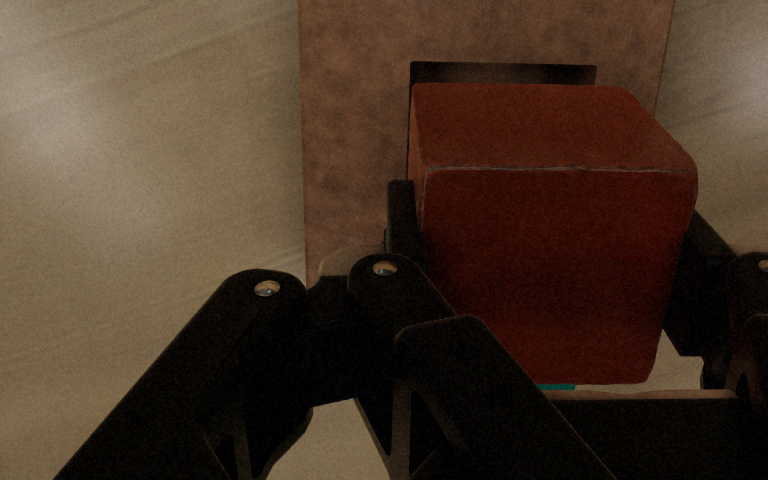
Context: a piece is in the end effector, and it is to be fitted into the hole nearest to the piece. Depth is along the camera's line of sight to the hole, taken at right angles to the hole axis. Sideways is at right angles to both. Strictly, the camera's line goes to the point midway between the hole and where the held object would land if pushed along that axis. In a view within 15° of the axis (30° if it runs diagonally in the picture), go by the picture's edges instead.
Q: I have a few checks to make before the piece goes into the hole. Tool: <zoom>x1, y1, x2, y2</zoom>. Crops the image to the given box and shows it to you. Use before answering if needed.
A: <zoom>290, 0, 750, 460</zoom>
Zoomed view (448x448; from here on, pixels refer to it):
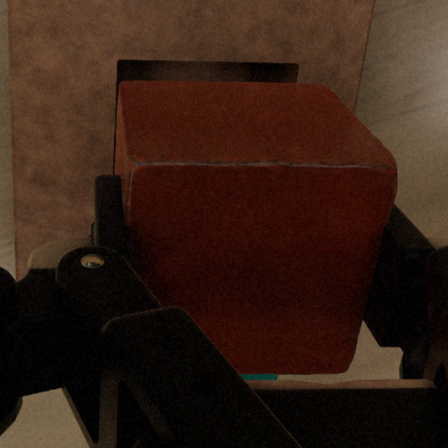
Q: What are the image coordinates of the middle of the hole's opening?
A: [200, 147]
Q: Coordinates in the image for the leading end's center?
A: [211, 174]
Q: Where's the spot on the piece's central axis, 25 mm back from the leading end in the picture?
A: [228, 219]
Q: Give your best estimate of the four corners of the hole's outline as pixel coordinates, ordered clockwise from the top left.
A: [116, 59], [299, 63], [275, 227], [111, 223]
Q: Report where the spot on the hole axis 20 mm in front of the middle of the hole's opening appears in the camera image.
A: [209, 171]
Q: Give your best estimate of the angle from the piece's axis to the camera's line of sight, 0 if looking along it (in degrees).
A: 26.4
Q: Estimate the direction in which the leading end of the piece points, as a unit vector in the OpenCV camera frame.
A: [-0.01, -0.49, 0.87]
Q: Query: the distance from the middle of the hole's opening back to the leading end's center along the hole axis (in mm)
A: 29
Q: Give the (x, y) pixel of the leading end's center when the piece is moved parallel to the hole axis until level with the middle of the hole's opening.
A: [197, 139]
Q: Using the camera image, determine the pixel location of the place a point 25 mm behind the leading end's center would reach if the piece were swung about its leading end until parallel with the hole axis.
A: [226, 213]
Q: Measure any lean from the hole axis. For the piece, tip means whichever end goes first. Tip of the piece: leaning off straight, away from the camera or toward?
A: Toward
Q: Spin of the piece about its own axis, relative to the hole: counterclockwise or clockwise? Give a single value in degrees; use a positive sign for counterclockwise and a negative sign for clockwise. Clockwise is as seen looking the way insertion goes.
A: 0.0
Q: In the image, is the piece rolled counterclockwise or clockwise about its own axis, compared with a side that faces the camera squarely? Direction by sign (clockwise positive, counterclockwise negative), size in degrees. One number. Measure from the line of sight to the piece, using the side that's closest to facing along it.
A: 24.2
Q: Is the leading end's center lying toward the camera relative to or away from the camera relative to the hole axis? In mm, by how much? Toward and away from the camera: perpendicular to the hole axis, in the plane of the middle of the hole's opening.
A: 3 mm toward
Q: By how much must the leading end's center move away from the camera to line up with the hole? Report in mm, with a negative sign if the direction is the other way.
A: 3
